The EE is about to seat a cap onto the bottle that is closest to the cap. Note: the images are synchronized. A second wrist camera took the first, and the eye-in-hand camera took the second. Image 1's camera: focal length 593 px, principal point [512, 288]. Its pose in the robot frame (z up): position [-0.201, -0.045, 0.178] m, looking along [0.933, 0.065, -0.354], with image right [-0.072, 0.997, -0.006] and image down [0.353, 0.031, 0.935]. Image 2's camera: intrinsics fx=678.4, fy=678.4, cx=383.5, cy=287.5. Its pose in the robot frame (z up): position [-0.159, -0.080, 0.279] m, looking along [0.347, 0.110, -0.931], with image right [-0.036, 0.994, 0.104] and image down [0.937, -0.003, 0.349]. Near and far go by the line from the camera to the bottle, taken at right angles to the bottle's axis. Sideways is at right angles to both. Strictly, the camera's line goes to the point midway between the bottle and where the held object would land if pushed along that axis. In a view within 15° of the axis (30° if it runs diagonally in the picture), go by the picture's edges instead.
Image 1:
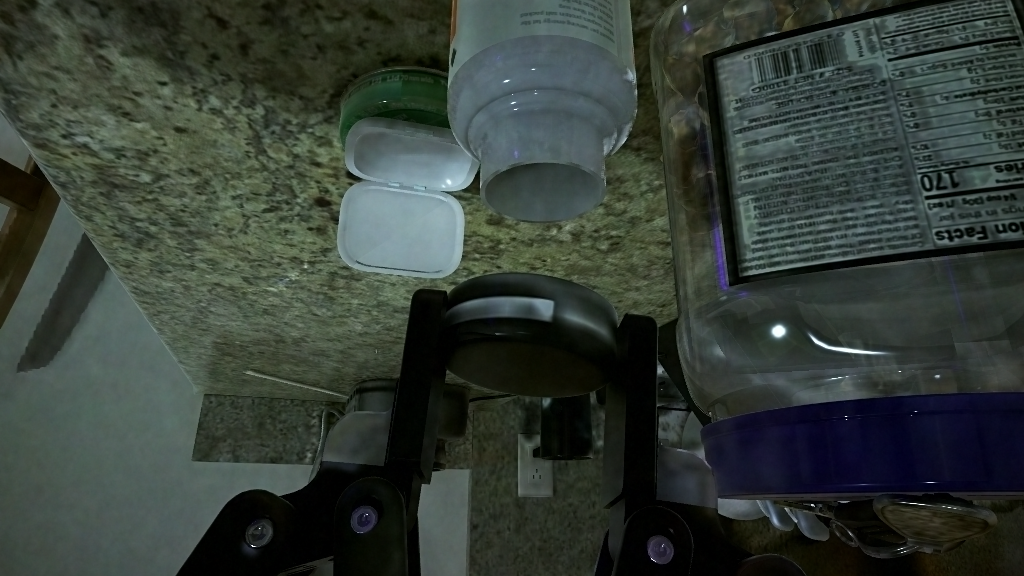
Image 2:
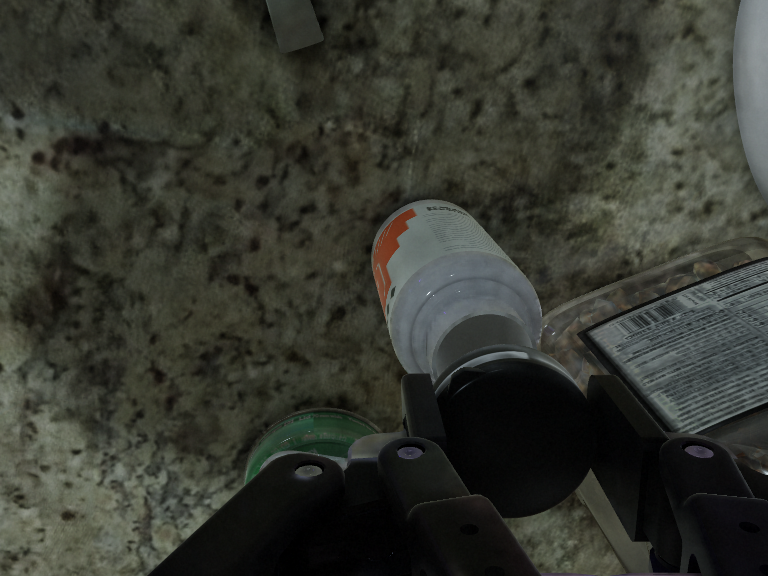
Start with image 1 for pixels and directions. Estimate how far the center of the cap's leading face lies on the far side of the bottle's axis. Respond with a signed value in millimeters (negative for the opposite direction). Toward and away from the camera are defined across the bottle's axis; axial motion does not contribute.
0.5

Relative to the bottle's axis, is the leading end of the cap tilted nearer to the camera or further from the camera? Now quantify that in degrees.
6.6 degrees further

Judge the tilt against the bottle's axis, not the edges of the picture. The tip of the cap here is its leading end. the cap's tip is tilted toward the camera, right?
no

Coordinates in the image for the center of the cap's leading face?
[531, 313]

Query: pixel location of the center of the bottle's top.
[542, 194]

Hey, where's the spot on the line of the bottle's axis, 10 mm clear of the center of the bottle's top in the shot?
[543, 230]

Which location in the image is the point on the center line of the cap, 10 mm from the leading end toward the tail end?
[526, 353]

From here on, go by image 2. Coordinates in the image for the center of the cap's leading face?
[502, 418]

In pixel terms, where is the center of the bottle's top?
[484, 360]

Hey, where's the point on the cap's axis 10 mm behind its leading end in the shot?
[509, 437]

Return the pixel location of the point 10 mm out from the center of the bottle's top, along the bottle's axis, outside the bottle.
[493, 376]

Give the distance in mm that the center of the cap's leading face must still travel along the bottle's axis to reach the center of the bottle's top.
31.1 mm

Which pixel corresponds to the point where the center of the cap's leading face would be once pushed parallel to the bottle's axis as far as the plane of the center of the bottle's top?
[474, 362]

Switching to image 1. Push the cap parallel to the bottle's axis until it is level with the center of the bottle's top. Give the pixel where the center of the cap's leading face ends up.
[530, 195]
